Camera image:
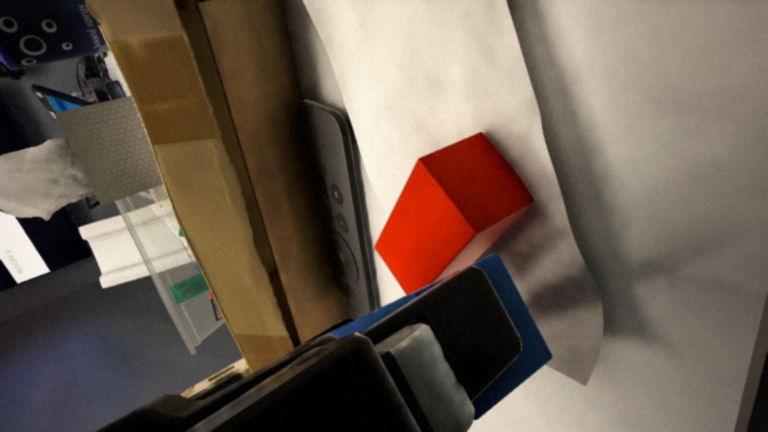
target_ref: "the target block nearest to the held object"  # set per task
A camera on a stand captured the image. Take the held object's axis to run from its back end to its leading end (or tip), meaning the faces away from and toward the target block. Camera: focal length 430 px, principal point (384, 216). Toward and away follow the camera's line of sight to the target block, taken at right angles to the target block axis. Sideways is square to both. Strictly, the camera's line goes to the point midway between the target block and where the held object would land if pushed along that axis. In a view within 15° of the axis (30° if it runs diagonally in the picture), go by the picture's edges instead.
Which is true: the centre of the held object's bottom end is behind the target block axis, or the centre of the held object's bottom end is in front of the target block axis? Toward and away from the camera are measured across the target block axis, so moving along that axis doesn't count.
In front
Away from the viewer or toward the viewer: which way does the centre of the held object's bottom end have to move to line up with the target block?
Away
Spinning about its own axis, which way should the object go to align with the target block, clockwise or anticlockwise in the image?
It should go anticlockwise.
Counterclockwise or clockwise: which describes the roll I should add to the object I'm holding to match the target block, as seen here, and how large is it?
Counterclockwise, 11°.
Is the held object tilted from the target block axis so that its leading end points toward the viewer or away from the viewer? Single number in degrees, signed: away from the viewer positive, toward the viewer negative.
9
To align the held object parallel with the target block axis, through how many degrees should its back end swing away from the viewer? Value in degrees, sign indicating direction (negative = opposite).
9
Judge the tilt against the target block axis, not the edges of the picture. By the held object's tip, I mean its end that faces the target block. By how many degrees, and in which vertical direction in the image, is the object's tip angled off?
4° down
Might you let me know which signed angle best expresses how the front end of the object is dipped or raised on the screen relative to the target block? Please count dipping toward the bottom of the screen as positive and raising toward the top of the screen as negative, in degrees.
+4°
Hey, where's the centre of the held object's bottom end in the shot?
(455, 325)
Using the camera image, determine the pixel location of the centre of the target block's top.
(414, 241)
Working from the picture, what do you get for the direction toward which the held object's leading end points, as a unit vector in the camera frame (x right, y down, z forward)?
[0.77, -0.26, 0.58]
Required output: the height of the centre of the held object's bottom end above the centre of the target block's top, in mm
8
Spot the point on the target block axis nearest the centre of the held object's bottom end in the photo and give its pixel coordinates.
(396, 251)
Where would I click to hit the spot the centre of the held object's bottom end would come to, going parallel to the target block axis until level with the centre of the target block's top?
(472, 312)
